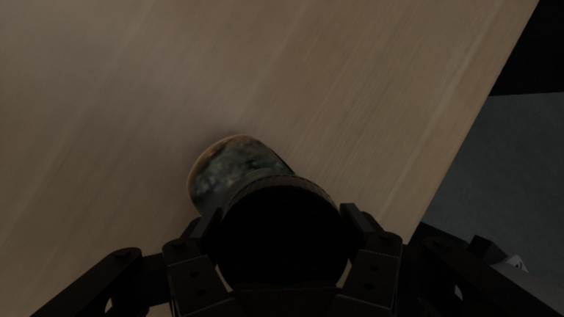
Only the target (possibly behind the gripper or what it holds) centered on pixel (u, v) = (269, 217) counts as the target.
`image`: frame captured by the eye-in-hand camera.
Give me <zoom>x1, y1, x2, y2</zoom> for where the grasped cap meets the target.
<zoom>150, 97, 370, 317</zoom>
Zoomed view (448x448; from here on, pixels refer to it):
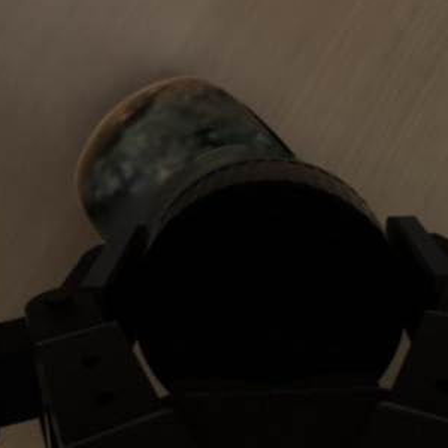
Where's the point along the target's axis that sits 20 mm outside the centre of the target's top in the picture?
[267, 272]
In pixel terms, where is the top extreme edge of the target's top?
[242, 143]
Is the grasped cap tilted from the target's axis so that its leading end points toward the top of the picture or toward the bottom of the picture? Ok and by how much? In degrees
1.5 degrees up
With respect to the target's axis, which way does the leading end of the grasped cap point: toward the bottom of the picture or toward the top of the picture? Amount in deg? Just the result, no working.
1.5 degrees up
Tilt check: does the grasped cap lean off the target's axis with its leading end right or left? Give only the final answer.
Right
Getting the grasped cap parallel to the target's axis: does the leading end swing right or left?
Left
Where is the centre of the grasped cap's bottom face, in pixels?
[268, 274]
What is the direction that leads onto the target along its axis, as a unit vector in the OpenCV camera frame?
[-0.36, -0.15, 0.92]
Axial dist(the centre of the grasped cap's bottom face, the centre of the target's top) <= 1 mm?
No
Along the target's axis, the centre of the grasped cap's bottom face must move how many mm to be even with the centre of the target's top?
22 mm
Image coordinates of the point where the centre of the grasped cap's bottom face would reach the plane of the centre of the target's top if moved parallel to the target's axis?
[242, 246]
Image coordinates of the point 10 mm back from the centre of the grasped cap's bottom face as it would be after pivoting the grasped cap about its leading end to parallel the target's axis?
[283, 290]
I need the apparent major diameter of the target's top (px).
213
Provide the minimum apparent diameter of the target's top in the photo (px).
187
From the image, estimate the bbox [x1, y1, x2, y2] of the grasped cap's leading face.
[148, 157, 389, 382]
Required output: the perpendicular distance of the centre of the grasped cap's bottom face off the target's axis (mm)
0
